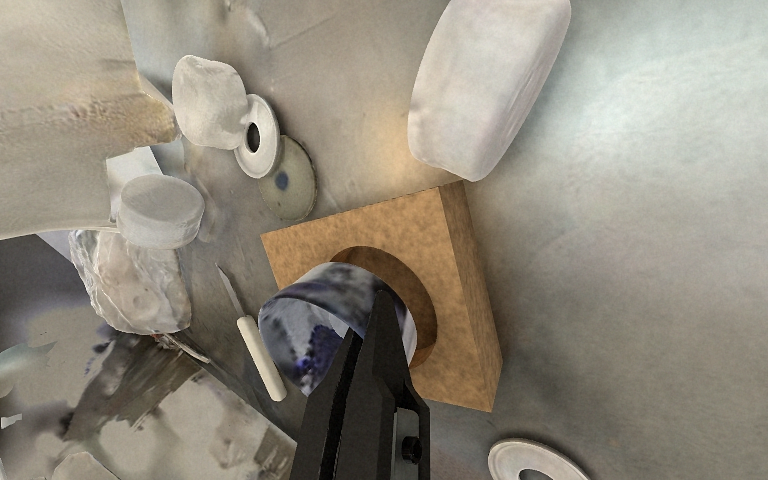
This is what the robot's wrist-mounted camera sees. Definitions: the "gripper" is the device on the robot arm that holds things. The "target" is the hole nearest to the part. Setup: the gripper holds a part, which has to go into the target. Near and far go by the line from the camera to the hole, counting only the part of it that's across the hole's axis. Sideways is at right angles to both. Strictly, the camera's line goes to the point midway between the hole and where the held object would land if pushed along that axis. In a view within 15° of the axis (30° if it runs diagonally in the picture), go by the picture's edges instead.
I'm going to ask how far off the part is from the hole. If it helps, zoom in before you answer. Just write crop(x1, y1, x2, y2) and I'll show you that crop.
crop(210, 200, 490, 480)
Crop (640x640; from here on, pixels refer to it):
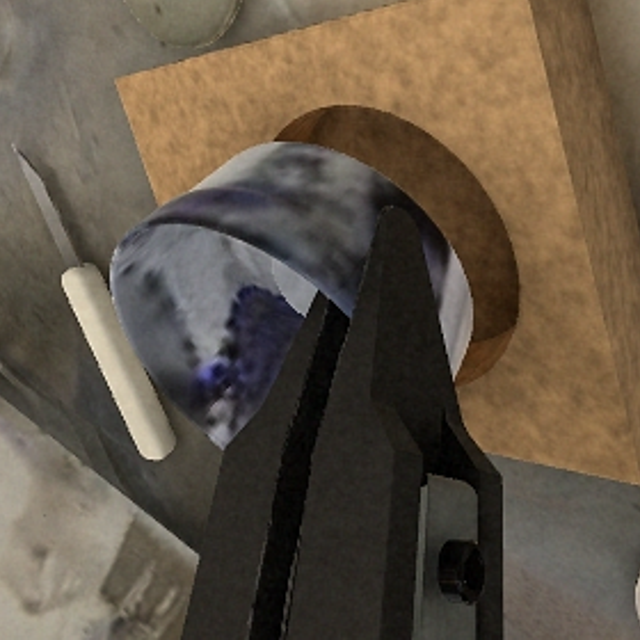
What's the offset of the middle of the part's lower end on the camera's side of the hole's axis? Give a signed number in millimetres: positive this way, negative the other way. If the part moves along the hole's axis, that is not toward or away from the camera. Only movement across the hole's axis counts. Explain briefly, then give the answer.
Leading end at [337, 263], hole at [371, 253]
Gap along the axis ≈ 9.2 mm
Pushed straight in, it lands at [362, 242]
Its miss has a component of 0.1 px away from the camera
Scale that way ≈ 3.36 px/mm
Offset = 0.1 / 3.36 = 0.0 mm
Answer: 0.0
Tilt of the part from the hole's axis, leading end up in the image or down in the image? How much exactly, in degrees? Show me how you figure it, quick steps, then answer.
Leading end at [337, 263]
20 mm back along its center line: [279, 338]
If it were straight, that would be at [269, 320]
The difference has a component of 20.4 px down in the image
At about 5.83 px/mm, that's 20.4 / 5.83 = 3.5 mm
Its tail end leans asin(3.5 / 20) = 10° that way, so its leading end points up in the image
Answer: Up, 10 degrees
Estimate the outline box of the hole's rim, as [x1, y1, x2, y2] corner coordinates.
[255, 105, 520, 390]
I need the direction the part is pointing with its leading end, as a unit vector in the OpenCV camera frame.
[0.43, -0.43, 0.79]
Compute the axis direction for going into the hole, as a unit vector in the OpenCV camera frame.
[0.51, -0.27, 0.82]
